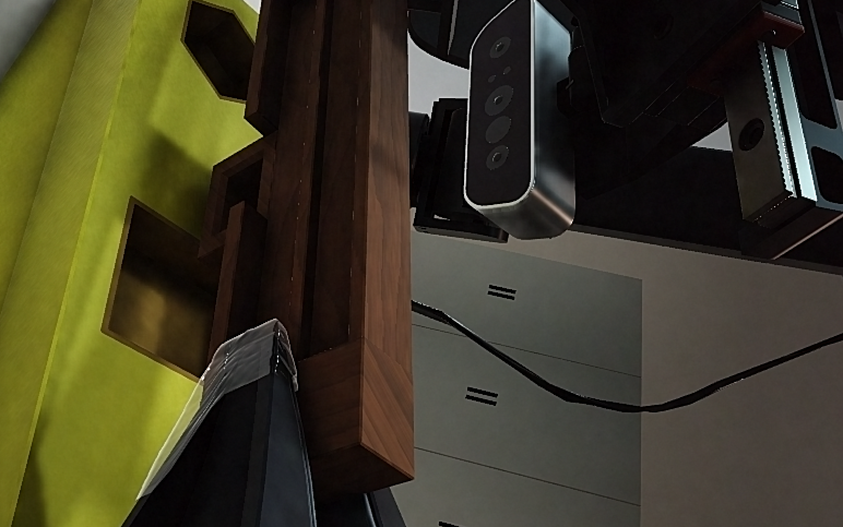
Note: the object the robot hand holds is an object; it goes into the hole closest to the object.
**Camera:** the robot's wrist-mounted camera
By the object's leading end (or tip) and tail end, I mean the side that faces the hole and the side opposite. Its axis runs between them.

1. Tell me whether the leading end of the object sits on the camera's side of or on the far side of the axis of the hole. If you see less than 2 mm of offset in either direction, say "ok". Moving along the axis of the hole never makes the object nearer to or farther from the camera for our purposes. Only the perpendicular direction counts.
Far side
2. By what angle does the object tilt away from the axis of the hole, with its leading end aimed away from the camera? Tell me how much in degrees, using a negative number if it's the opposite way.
-3
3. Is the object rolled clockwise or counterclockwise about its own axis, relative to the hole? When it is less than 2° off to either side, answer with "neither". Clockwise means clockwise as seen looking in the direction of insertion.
Clockwise
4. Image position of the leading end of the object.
[253, 249]
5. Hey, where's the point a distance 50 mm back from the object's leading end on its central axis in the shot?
[438, 155]
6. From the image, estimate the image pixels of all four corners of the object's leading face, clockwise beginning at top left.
[212, 165], [301, 240], [293, 332], [196, 259]
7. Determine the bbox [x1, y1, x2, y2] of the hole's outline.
[107, 203, 252, 399]
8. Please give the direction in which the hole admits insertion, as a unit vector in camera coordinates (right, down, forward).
[-0.73, 0.35, 0.59]
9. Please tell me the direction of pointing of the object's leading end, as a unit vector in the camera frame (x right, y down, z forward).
[-0.76, 0.36, 0.55]
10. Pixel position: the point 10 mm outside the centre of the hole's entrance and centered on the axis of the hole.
[219, 285]
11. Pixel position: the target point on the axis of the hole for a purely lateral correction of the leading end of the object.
[198, 296]
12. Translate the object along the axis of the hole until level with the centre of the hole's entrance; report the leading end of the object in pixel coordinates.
[242, 254]
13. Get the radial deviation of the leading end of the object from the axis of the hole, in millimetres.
24.7 mm
